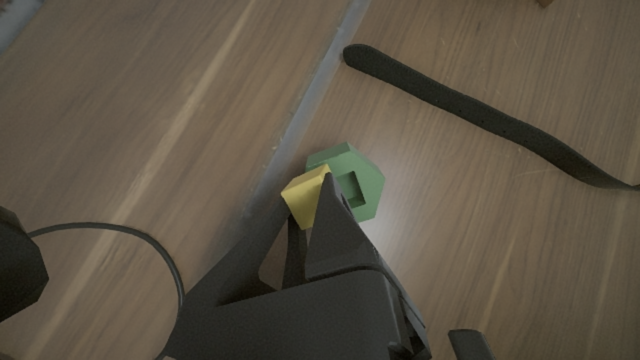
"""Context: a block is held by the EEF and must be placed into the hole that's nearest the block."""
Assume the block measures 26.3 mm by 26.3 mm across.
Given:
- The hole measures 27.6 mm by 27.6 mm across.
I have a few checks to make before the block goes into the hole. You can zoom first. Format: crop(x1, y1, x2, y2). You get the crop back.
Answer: crop(230, 70, 410, 250)
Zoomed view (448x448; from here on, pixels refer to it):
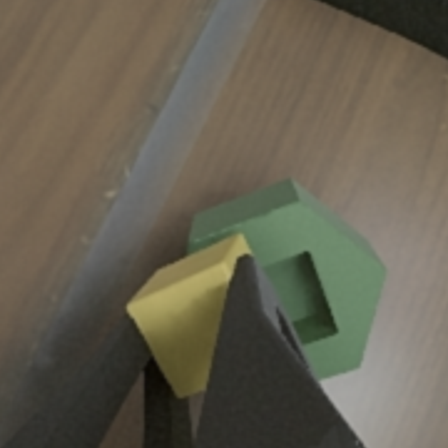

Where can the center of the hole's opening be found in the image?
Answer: (278, 309)

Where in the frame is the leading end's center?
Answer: (220, 293)

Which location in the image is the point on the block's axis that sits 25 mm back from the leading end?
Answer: (200, 332)

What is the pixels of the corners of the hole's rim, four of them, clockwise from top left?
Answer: (214, 284), (309, 250), (339, 333), (250, 362)

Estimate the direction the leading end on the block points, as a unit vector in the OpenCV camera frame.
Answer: [0.17, -0.32, 0.93]

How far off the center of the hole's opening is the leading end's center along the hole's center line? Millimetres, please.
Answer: 5.7 mm

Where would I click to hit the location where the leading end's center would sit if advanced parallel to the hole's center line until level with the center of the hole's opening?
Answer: (220, 285)

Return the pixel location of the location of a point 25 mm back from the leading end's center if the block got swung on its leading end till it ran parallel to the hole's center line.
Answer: (217, 340)

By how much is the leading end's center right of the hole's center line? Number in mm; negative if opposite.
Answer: -15.7

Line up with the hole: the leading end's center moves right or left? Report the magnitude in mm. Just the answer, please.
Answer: Right, 15.7 mm

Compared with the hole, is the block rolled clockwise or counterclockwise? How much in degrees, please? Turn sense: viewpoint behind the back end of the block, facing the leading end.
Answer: Counterclockwise, 5.9°

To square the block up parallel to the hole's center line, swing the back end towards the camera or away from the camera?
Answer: Away

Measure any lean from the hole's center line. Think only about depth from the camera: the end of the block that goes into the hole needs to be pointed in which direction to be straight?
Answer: Toward the camera

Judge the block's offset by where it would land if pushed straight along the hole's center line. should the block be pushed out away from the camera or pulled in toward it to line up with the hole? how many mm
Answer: pushed out away from the camera, 8.6 mm

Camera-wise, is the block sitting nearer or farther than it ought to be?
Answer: nearer

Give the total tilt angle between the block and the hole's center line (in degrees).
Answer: 9.8°
